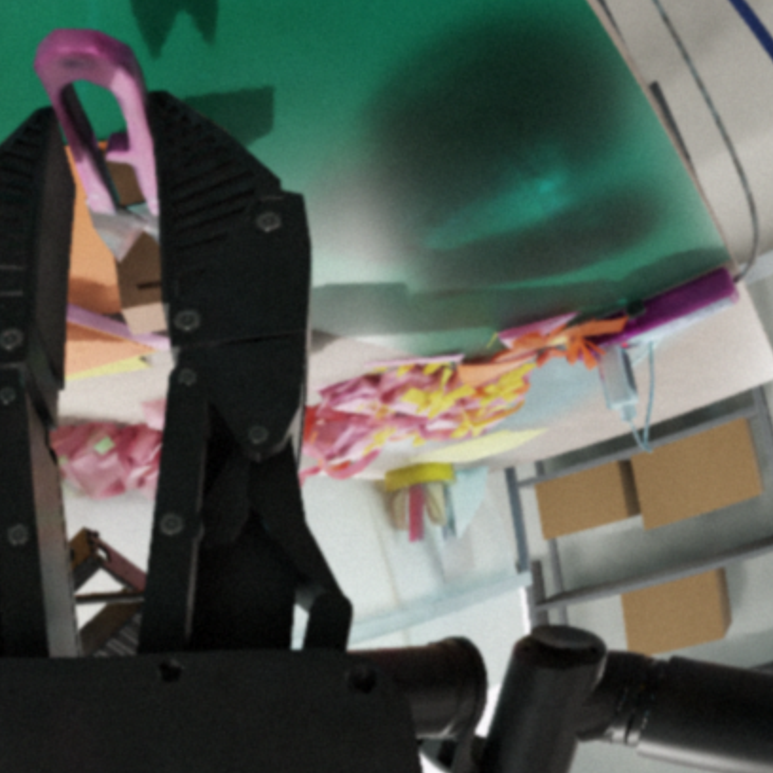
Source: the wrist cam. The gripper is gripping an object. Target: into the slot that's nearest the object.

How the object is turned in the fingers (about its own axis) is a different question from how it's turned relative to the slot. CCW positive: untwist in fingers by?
+7°
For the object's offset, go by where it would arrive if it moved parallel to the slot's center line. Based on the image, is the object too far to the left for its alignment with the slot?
Yes
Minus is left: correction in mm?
7 mm
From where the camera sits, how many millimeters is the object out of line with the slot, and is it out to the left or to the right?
7 mm, to the left
